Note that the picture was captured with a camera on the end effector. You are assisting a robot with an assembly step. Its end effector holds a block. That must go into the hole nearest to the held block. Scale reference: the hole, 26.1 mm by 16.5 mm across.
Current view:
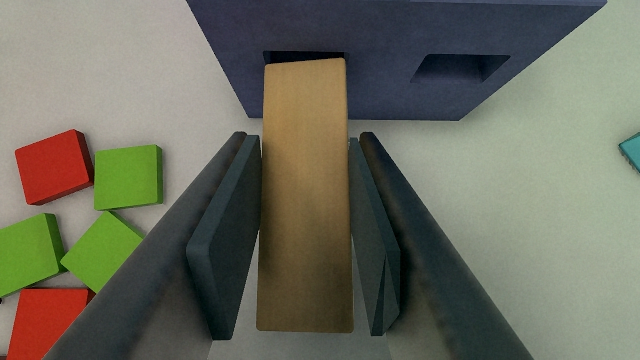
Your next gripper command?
Roll the block 9° clockwise, as seen from its rear end. Then guide it straight in.
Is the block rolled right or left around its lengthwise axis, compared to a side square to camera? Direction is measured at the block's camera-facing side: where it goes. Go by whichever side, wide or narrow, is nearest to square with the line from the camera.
left
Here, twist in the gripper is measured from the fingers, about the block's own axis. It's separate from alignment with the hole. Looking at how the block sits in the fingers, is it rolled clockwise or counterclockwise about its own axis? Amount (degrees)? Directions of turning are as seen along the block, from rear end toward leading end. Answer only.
counterclockwise, 9°
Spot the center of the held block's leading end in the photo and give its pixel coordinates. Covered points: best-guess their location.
(307, 73)
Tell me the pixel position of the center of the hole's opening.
(306, 67)
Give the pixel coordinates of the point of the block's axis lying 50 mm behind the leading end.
(308, 229)
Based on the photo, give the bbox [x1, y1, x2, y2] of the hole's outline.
[261, 50, 350, 82]
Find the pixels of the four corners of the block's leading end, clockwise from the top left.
(263, 62), (345, 55), (346, 83), (277, 88)
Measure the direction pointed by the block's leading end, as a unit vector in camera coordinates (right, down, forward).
[-0.01, -0.98, 0.21]
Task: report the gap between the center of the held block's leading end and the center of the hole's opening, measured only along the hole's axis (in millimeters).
1.7 mm
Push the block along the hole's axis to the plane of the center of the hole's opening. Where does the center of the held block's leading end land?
(307, 68)
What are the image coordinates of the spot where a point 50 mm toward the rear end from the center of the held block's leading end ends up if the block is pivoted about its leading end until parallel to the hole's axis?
(306, 229)
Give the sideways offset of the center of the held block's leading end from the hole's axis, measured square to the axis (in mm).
0.6 mm
